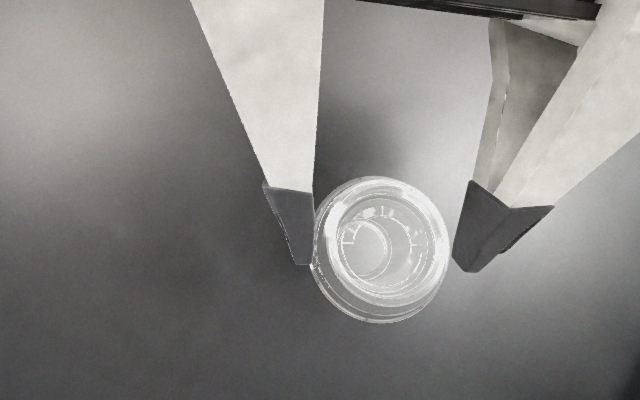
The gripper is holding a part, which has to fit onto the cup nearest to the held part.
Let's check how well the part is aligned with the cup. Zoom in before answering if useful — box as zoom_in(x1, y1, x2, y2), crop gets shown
zoom_in(230, 110, 520, 400)
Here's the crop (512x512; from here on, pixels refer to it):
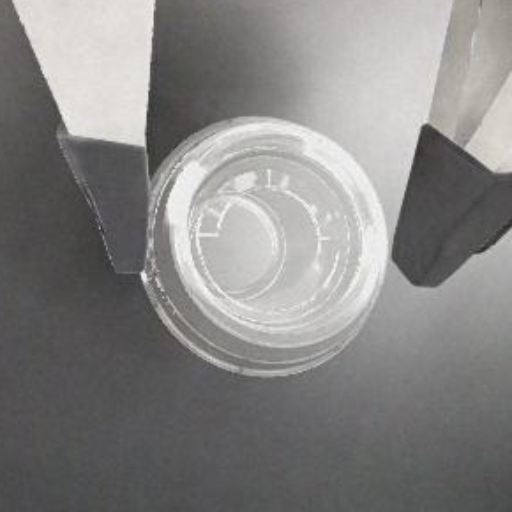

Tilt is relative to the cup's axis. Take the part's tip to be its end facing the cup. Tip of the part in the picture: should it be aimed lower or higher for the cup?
higher

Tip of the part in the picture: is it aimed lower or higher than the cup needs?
lower

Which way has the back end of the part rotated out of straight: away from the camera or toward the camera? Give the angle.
Toward the camera, 3°

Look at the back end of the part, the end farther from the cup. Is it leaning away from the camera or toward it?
Toward it

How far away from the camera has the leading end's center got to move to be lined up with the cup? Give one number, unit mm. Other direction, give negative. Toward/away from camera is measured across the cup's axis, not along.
5.9

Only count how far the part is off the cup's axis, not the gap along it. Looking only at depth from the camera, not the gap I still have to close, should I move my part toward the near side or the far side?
Toward the far side.

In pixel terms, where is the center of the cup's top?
(282,230)

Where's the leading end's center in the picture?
(262,242)

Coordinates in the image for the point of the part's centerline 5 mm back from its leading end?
(270,238)

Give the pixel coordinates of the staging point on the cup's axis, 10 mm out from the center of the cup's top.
(302,224)

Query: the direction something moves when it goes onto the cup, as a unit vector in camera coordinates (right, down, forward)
[-0.19, 0.20, 0.96]

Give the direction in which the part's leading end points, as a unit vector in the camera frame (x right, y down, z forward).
[-0.13, 0.22, 0.97]

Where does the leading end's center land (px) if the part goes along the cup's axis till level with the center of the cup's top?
(256,243)

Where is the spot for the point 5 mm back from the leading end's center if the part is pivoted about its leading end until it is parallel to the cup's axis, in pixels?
(271,239)
